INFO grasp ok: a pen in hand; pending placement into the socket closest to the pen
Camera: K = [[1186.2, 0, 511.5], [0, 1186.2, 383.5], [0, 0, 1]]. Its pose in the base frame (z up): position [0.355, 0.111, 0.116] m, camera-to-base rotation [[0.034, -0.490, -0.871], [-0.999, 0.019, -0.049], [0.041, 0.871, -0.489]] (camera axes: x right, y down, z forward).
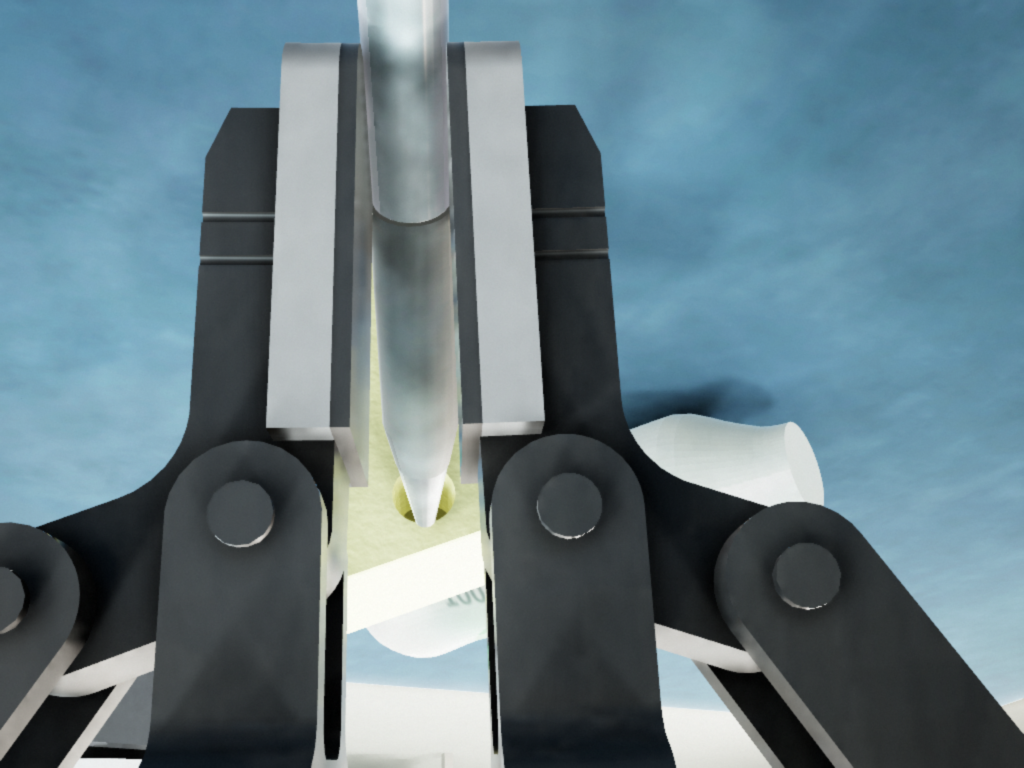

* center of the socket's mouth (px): (423, 493)
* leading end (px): (425, 519)
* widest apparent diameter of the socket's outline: 63 px
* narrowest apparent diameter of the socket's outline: 58 px
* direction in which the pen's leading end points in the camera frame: [-0.03, 0.70, 0.72]

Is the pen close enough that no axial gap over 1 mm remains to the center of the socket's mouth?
yes
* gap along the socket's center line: 0.0009 m
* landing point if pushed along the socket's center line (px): (425, 521)

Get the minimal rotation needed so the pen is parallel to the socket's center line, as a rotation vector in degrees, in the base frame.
[0, -15, 0]

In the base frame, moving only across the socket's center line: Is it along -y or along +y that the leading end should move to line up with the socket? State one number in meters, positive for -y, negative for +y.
-0.0002

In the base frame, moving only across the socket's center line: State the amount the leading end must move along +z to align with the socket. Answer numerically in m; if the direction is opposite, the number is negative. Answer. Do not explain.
-0.0043

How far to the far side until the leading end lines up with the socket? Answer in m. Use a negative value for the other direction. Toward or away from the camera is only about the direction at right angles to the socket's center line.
0.0043

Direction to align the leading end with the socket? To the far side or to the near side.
far side

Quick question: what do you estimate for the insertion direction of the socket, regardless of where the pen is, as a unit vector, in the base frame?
[-1.00, 0.01, 0.00]

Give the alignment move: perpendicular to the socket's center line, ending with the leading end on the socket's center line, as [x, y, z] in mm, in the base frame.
[0.0, 0.2, -4.3]

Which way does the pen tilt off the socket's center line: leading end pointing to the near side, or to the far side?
near side

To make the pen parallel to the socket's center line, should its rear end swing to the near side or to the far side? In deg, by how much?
near side, 15°
